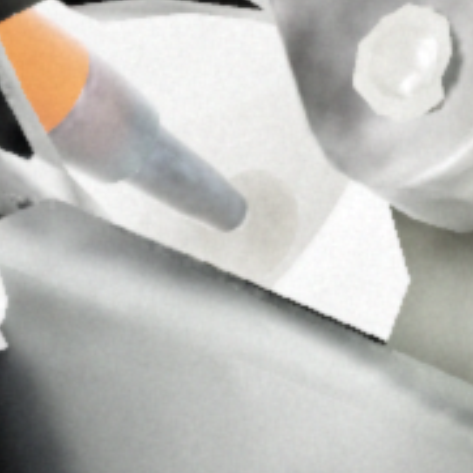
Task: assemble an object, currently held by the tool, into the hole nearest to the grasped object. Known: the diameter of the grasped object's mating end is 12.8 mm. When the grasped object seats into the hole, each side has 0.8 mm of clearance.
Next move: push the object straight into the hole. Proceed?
No. Swing the object's back end 4.3 degrees toward the bottom of the picture and 11.1 degrees nearer to the camera, pivoting on its leading end. Then push it straight in.
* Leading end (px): [242, 220]
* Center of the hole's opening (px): [248, 225]
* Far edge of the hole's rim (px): [207, 203]
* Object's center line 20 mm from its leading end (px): [138, 150]
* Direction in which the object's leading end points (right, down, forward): [0.59, 0.51, 0.63]
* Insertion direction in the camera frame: [0.49, 0.40, 0.78]
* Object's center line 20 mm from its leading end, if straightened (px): [153, 173]
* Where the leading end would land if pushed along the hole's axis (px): [247, 223]
